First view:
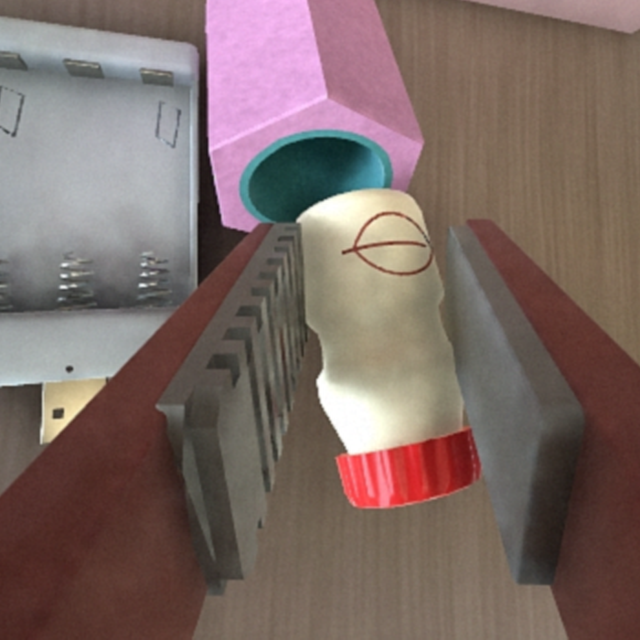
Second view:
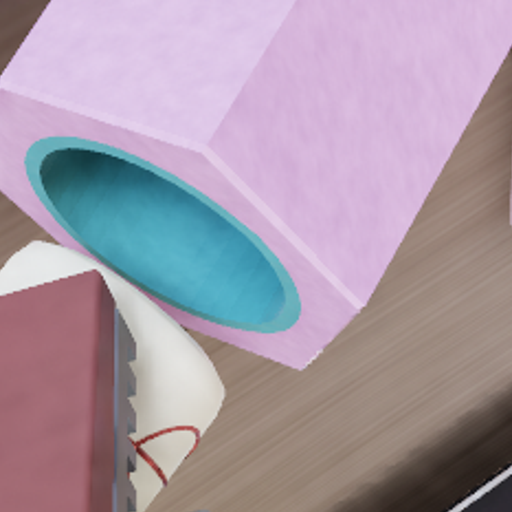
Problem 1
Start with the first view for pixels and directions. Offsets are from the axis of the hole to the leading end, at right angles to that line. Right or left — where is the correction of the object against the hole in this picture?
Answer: Left
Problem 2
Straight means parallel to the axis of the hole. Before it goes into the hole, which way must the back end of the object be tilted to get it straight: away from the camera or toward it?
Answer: The back end must be tilted 10° toward the camera.
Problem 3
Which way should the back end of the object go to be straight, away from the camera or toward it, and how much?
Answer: Toward the camera, 10 degrees.
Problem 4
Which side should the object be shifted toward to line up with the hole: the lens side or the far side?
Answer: the lens side
